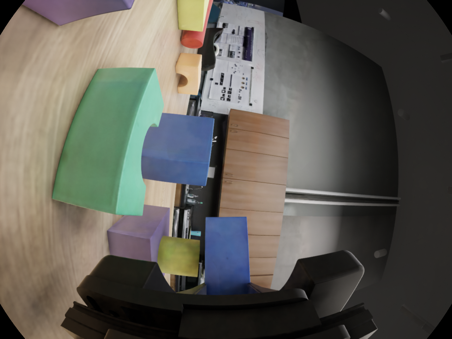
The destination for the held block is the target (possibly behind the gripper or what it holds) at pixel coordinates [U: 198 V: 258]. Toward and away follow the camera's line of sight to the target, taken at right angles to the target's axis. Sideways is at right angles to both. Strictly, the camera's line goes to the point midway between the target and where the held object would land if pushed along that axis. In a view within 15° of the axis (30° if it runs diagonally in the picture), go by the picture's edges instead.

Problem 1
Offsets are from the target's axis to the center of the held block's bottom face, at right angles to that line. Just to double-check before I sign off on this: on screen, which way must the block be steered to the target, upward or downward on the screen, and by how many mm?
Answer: Upward, 2.1 mm
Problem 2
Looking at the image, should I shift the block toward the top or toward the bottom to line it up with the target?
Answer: Shift it toward the top of the image.
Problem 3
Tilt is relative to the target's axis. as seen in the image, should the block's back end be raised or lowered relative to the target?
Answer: it should be lowered.
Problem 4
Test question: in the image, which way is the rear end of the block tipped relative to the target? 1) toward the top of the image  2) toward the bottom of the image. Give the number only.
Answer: 1
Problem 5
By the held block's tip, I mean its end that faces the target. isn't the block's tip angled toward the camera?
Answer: no
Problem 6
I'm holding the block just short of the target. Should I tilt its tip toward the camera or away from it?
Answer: Toward the camera.
